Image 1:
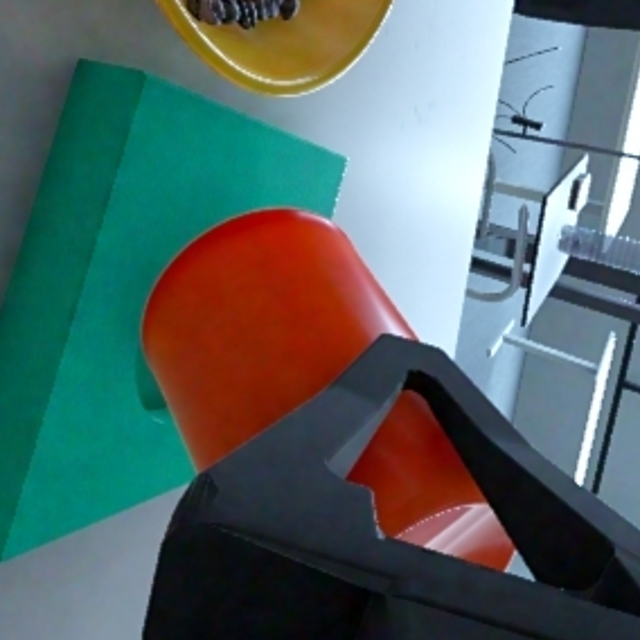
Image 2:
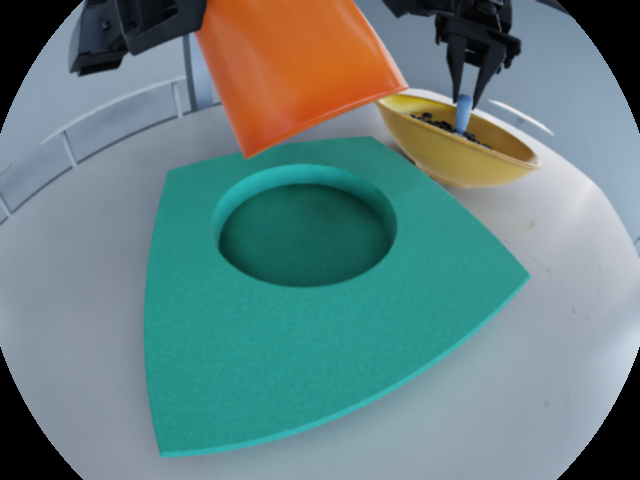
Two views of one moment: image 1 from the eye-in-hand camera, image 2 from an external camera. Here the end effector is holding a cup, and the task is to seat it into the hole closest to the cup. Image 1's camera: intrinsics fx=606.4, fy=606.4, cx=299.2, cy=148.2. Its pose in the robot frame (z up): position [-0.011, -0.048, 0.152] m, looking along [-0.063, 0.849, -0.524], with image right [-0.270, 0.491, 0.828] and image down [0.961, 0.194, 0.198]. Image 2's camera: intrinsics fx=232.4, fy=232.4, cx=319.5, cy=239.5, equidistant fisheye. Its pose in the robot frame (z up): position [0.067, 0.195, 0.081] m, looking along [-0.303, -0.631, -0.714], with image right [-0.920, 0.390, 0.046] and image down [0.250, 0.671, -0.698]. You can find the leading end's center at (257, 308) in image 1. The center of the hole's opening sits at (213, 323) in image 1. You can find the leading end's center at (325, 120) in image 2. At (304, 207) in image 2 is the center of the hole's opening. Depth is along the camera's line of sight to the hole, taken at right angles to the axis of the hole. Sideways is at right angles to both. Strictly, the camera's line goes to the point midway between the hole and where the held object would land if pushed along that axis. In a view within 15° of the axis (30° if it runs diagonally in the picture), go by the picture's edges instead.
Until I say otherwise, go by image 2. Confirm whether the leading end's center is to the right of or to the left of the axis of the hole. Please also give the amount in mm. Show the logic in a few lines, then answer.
Leading end at (325, 120), hole at (304, 207)
Gap along the axis ≈ 26.9 mm
Pushed straight in, it lands at (321, 177)
Its miss has a component of 16.5 px right
Scale that way ≈ 2.42 px/mm
Offset = 16.5 / 2.42 = 6.8 mm
Answer: Right, 6.8 mm
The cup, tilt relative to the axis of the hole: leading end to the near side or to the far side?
Near side
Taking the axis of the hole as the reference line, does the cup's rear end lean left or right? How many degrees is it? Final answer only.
Left, 27 deg
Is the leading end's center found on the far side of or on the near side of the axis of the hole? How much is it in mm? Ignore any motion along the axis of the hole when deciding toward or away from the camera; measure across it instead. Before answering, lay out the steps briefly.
Image 2: leading end at (325, 120), hole at (304, 207)
Image 1: leading end at (257, 308), hole at (213, 323)
Let g be the gap along the axis, d the offset away from image 2's camera, and s the offset to the right in image 2
s ≈ 6.8 mm
In image 2 it looks 34.8 mm out along the axis: 0.79 g + 0.61 d - 0.03 s = 34.8
In image 1 it looks 10.3 mm out along the axis: 0.83 g - 0.55 d + 0.06 s = 10.3
Solving: g = 26.9 mm, d = 22.6 mm
Answer: Far side, 22.6 mm
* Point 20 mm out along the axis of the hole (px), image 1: (258, 344)
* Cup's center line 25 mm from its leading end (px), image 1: (290, 365)
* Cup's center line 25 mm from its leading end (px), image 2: (298, 67)
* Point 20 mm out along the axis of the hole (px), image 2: (304, 158)
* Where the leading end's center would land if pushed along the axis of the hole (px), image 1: (192, 281)
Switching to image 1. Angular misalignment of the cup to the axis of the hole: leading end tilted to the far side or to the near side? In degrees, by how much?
Far side, 21 deg
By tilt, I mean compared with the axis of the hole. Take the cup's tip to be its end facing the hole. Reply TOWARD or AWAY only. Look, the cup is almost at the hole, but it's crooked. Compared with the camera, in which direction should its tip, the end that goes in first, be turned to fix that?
TOWARD
